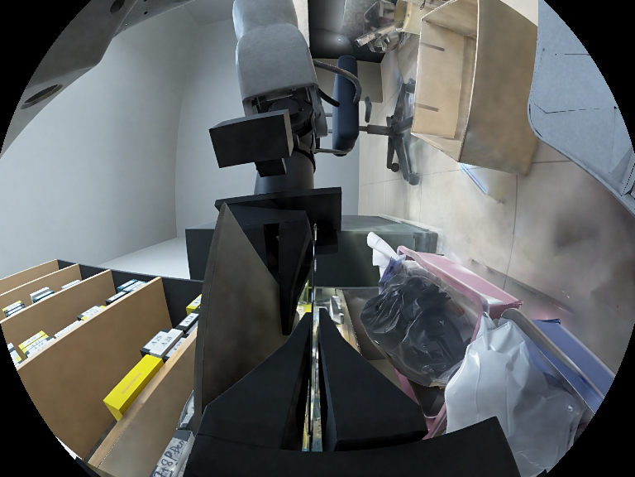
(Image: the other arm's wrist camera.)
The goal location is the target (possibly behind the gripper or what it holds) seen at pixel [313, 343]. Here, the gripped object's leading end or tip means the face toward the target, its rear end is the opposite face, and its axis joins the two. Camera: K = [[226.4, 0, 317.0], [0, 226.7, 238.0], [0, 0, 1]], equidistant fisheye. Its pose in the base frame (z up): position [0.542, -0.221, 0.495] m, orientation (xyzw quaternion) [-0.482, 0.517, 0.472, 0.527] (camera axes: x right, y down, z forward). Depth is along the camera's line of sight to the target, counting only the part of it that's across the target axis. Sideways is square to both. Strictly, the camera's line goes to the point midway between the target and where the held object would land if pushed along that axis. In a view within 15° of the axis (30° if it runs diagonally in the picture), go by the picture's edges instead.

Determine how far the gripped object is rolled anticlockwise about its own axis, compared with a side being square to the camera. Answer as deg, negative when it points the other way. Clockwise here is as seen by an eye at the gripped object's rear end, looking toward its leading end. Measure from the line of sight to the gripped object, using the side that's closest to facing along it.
5
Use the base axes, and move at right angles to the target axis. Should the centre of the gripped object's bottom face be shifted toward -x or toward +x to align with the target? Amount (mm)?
-x, 1 mm
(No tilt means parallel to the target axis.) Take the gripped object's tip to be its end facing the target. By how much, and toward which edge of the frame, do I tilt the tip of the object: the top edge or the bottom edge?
4° toward the bottom edge
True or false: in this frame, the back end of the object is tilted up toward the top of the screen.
False
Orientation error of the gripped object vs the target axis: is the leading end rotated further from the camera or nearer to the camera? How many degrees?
Nearer, 5°
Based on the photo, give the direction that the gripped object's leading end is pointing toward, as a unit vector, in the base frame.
[0.09, -0.06, -0.99]
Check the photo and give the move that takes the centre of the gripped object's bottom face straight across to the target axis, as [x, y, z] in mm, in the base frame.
[-0.7, 9.1, 0.0]
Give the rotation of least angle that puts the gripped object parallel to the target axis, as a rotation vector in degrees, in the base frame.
[3, 5, 0]
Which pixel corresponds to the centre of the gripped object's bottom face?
x=279, y=346
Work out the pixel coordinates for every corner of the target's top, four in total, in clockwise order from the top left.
x=314, y=214, x=314, y=314, x=313, y=389, x=308, y=444
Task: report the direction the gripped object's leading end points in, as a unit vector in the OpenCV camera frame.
[1.00, -0.08, -0.05]
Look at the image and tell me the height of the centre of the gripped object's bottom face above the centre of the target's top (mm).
23 mm
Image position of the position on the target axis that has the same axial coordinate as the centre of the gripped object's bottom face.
x=281, y=342
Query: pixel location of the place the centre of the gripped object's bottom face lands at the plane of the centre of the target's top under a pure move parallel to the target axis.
x=313, y=347
